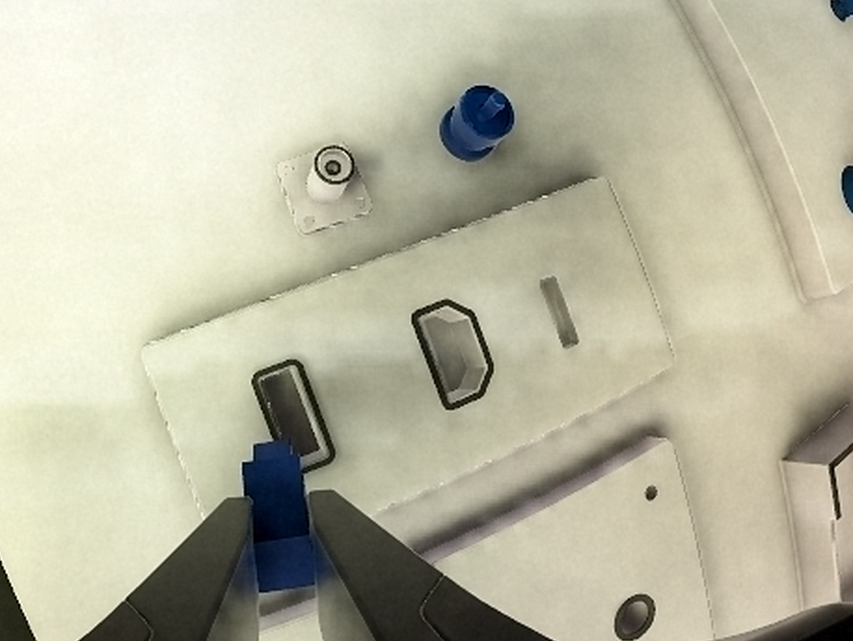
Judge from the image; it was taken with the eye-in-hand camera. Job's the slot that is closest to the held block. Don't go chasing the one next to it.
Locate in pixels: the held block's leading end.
(279, 484)
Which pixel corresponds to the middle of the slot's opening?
(293, 418)
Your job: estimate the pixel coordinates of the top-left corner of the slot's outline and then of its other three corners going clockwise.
(259, 380), (294, 366), (327, 455), (293, 469)
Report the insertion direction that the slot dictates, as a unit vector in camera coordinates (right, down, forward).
[-0.05, 0.12, 0.99]
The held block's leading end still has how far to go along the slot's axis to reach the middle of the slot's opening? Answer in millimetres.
Can't tell exactly when looking along the axis: probably 1 to 15 mm. A look from the side would settle it.
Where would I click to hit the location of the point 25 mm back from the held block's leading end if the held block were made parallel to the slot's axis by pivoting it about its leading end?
(290, 512)
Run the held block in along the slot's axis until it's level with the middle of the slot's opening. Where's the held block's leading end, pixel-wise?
(275, 474)
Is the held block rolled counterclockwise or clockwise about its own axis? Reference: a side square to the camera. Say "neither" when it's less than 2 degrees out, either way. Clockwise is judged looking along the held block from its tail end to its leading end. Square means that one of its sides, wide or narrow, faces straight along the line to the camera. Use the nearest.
Counterclockwise
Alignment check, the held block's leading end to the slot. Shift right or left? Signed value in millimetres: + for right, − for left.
3.7
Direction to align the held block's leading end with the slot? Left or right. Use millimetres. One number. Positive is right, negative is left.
3.7
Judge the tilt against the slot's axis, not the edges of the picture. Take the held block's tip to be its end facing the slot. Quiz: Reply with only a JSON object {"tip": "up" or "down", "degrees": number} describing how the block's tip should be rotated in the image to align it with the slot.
{"tip": "down", "degrees": 18.9}
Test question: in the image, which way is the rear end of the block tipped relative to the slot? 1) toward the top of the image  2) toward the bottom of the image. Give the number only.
2
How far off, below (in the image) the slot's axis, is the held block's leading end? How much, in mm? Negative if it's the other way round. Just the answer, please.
11.5
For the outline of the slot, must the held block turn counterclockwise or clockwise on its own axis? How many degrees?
Counterclockwise, 10.3 degrees
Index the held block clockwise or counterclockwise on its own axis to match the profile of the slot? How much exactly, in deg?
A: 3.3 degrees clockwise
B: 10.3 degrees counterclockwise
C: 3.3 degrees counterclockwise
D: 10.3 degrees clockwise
B
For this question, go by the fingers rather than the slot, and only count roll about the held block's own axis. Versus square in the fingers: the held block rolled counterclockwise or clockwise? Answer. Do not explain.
Counterclockwise
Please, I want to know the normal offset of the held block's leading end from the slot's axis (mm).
12.1 mm
